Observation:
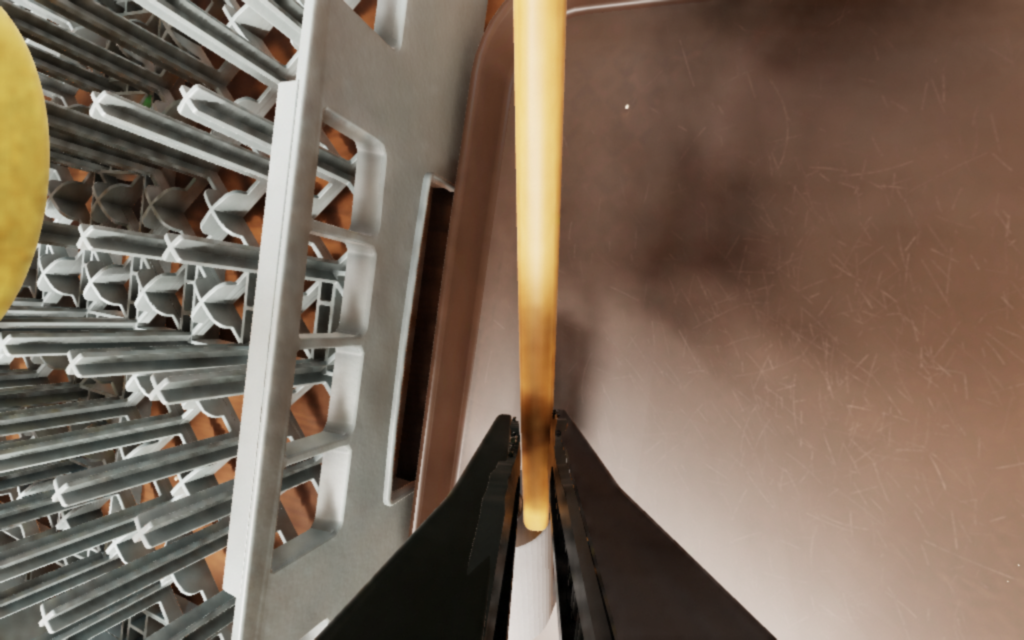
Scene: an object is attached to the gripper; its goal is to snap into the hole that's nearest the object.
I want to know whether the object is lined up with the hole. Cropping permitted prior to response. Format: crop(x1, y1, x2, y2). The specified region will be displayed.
crop(470, 380, 660, 570)
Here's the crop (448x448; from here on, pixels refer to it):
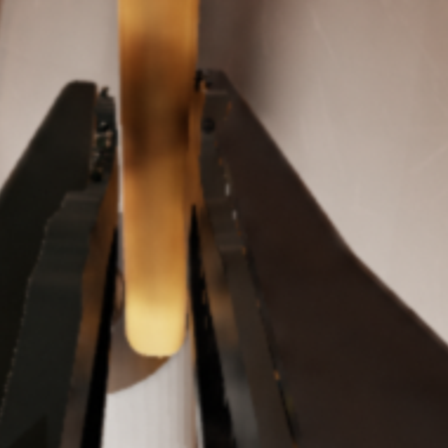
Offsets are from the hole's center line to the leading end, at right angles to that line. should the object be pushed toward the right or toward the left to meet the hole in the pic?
toward the left
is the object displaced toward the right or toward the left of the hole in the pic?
toward the right
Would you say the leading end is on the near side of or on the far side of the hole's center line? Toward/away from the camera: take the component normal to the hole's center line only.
near side
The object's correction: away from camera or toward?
Away from the camera.
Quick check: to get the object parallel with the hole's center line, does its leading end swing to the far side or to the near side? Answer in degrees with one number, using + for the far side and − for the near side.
-1
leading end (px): x=156, y=333
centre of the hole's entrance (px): x=84, y=294
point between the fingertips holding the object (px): x=160, y=128
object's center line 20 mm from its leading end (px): x=156, y=219
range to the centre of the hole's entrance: 13.6 cm
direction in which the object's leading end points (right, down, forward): [0.02, 0.86, 0.51]
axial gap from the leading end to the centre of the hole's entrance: 0 mm
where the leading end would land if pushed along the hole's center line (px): x=156, y=333
